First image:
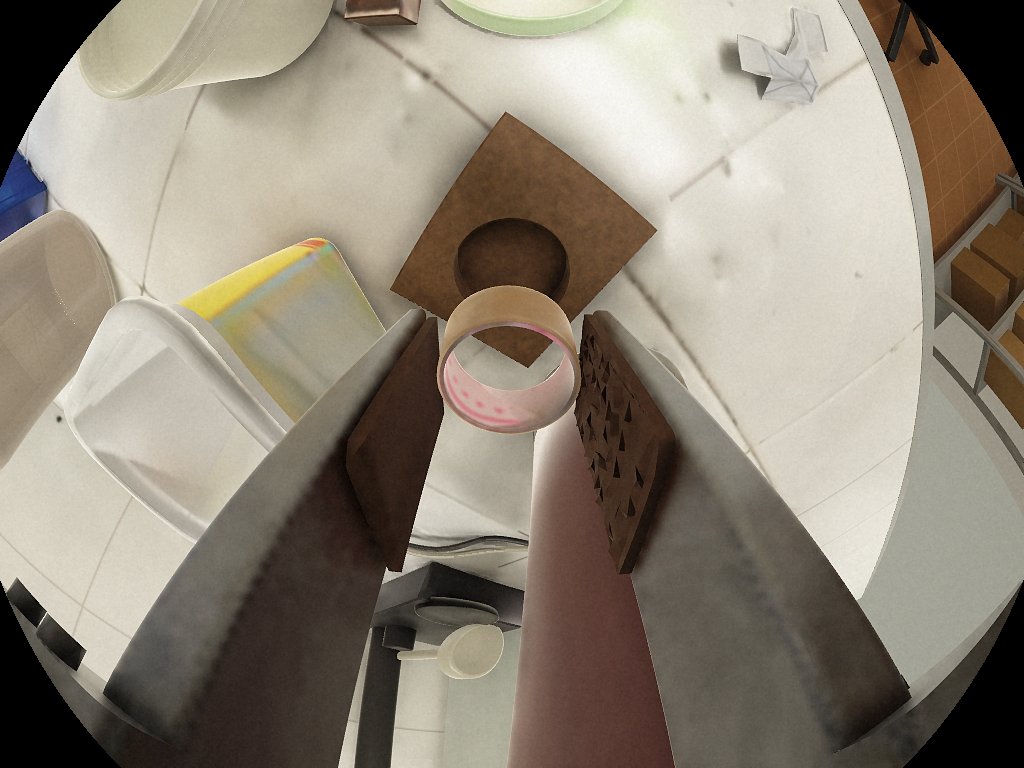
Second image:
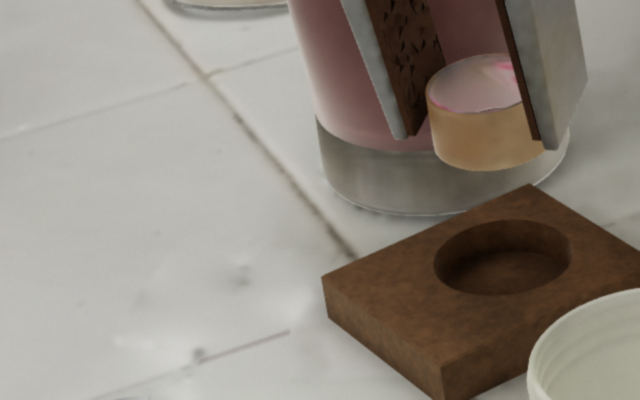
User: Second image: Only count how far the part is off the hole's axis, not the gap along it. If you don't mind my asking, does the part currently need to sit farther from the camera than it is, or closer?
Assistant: closer
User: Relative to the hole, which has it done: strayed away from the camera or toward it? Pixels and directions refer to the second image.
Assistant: away
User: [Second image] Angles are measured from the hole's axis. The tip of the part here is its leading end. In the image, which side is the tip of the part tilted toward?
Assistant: Right
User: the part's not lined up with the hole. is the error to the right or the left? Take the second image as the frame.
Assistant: to the right
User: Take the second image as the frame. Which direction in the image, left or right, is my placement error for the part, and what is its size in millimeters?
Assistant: Right, 2.0 mm
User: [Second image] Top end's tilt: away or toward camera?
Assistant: toward
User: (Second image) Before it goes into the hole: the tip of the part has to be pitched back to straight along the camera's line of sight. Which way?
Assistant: Toward the lens
